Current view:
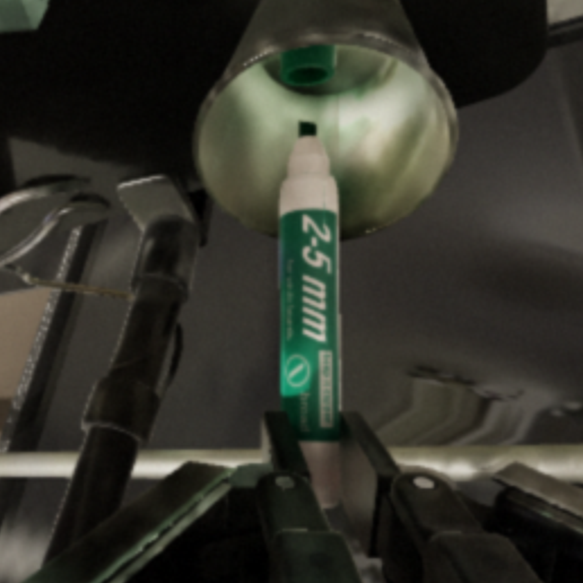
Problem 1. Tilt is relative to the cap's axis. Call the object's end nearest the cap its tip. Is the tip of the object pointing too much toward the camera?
No
